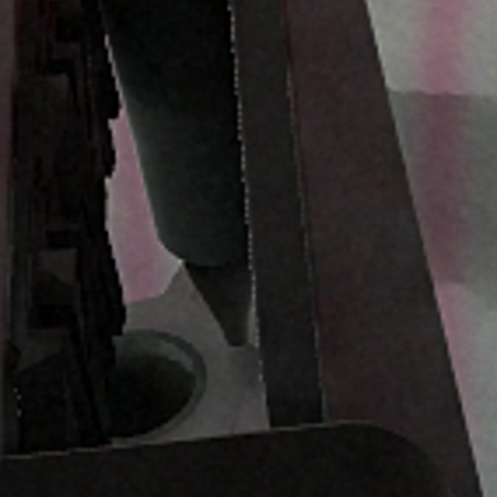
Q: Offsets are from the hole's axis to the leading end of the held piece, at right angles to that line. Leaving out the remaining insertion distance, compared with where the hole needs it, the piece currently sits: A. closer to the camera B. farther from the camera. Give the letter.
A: B
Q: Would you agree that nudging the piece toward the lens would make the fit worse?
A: No
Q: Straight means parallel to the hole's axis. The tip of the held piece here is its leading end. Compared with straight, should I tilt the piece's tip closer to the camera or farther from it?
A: Closer to the camera.
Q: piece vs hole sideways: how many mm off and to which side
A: 10 mm, right
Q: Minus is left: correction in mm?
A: -10 mm
